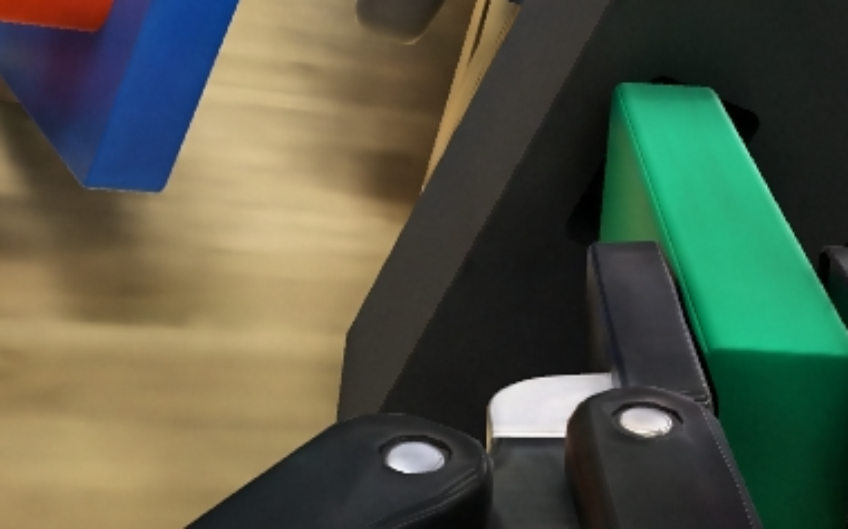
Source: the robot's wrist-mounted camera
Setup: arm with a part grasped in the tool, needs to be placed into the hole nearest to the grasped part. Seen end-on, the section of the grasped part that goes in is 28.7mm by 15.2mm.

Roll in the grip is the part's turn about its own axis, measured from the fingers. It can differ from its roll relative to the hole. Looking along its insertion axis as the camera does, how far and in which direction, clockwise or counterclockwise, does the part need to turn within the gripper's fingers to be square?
It needs to turn 2° counterclockwise in the fingers.
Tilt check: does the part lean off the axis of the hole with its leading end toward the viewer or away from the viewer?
away
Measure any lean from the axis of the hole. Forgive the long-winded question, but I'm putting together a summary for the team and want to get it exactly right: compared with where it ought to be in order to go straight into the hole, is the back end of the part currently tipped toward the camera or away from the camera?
Toward
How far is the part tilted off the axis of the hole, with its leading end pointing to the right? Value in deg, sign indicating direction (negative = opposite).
-3
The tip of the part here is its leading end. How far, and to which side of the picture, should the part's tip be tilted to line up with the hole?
3° to the right
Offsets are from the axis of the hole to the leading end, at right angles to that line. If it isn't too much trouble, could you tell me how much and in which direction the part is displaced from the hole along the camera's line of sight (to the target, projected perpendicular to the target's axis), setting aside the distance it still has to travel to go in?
2.3 mm toward the camera
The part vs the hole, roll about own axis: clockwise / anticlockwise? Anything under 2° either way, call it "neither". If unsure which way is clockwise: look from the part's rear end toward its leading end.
anticlockwise
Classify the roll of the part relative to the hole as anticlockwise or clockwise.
anticlockwise
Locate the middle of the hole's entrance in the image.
(659, 177)
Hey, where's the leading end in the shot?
(656, 178)
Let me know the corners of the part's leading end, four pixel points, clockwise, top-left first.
(612, 80), (718, 87), (698, 272), (596, 266)
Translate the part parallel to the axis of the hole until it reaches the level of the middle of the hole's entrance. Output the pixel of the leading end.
(654, 165)
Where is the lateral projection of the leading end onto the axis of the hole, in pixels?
(661, 191)
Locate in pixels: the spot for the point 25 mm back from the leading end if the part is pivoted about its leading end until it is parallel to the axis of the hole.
(674, 279)
